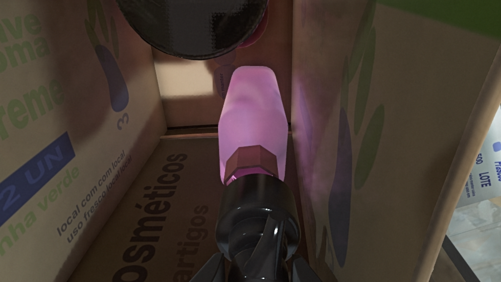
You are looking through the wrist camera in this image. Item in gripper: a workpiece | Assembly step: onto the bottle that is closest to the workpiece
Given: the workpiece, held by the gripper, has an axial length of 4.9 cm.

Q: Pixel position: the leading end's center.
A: x=257, y=205
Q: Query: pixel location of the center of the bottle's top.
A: x=252, y=188
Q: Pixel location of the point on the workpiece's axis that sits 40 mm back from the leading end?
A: x=258, y=275
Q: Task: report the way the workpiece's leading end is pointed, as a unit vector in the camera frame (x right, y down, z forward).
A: [0.01, -0.43, 0.90]
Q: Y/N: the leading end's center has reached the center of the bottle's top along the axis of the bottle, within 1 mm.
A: no
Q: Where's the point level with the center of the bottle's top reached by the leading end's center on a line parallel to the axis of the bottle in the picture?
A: x=257, y=189
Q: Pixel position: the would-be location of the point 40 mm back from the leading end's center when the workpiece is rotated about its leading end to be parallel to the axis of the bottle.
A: x=258, y=280
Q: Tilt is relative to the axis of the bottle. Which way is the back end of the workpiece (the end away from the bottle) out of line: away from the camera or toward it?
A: Toward it
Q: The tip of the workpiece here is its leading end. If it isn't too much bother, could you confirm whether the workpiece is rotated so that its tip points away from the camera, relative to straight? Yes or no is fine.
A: Yes
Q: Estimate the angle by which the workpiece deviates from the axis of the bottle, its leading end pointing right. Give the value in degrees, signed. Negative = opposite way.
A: 0
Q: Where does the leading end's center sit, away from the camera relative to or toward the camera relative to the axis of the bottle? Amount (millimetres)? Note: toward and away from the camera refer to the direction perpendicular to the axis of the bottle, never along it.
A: away, 0.5 mm
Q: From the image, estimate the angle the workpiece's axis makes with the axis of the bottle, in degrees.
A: 4°
